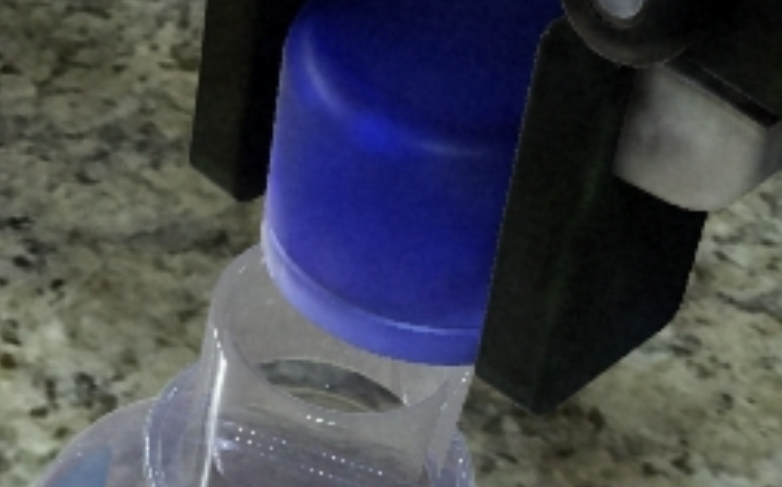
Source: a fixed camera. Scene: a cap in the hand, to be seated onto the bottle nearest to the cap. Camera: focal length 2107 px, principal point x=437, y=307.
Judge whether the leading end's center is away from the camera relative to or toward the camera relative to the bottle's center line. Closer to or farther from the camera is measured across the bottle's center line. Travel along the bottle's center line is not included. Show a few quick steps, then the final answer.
Leading end at x=428, y=250, bottle at x=345, y=325
Gap along the axis ≈ 7.7 mm
Pushed straight on, it lands at x=411, y=308
Its miss has a component of 33.4 px away from the camera
Scale that way ≈ 7.49 px/mm
Offset = 33.4 / 7.49 = 4.5 mm
Answer: Away
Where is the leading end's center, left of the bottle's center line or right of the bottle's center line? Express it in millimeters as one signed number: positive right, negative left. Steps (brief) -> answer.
Leading end at x=428, y=250, bottle at x=345, y=325
Gap along the axis ≈ 7.7 mm
Pushed straight on, it lands at x=411, y=308
Its miss has a component of 58.9 px right
Scale that way ≈ 10.76 px/mm
Offset = 58.9 / 10.76 = 5.5 mm
Answer: 5.5
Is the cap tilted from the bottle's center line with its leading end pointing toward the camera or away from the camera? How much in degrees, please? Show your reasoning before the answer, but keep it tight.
If it were straight, the cap would be seen about 48° from end-on
It's seen about 49° from end-on
Its rear end leans 49 - 48 = 1° away from the camera, so its leading end points toward the camera
Answer: Toward, 1°
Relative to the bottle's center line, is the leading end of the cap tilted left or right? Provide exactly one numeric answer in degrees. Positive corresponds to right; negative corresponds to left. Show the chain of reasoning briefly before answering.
Leading end at x=428, y=250
20 mm back along its center line: x=458, y=74
If it were straight, that would be at x=477, y=82
The difference has a component of 20.2 px left
At about 11.79 px/mm, that's 20.2 / 11.79 = 1.7 mm
Its rear end leans asin(1.7 / 20) = 5° that way, so its leading end points right
Answer: 5
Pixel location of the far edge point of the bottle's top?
x=371, y=236
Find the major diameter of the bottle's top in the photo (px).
275 px
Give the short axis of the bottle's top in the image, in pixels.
192 px
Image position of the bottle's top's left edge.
x=212, y=288
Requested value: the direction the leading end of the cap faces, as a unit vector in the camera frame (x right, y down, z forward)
[-0.13, 0.73, 0.67]
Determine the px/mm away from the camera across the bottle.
7.6
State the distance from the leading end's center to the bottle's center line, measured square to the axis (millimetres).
7.1 mm
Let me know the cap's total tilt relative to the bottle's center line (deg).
5°
